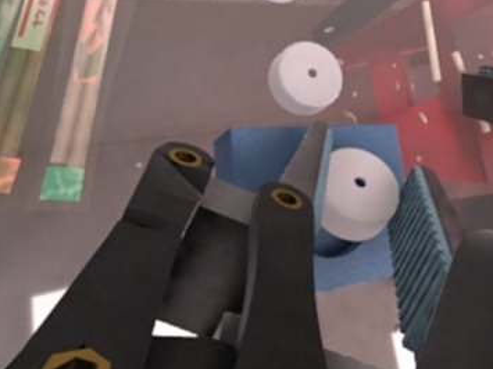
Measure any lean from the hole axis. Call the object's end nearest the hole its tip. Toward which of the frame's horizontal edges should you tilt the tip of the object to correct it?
Toward the top edge

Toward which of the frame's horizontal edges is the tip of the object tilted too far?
Toward the bottom edge

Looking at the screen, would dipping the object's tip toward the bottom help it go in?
No

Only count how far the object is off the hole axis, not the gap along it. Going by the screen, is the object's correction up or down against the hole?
The correction is down on the screen.

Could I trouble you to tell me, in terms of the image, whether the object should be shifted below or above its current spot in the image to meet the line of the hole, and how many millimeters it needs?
Below, 0.9 mm

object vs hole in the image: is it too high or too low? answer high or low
high

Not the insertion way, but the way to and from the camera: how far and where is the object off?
3.5 mm too far from the camera

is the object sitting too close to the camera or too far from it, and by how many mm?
too far from the camera, 3.5 mm

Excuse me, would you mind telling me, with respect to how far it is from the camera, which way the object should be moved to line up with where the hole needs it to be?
Nearer the camera
